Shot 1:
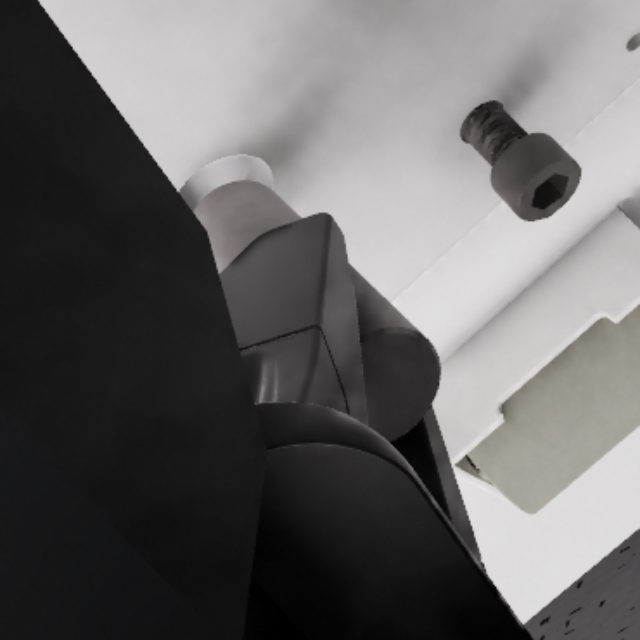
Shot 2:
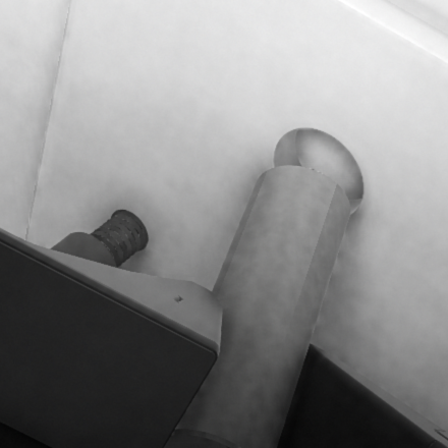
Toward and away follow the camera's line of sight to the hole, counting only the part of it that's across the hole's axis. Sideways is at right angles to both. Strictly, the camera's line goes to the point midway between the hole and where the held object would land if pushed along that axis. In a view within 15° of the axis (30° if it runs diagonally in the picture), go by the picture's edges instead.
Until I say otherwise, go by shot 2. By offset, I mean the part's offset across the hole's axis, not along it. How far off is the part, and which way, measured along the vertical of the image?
1.3 mm toward the bottom
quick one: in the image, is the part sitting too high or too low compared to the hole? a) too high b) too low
b
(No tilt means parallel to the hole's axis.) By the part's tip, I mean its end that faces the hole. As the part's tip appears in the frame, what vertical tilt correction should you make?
Tip tilted down
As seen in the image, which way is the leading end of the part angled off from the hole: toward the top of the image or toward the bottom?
top
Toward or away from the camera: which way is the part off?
Toward the camera
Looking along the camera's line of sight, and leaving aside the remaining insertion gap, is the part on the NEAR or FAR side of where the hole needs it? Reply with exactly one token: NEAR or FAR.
NEAR
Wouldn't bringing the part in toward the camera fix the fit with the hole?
No
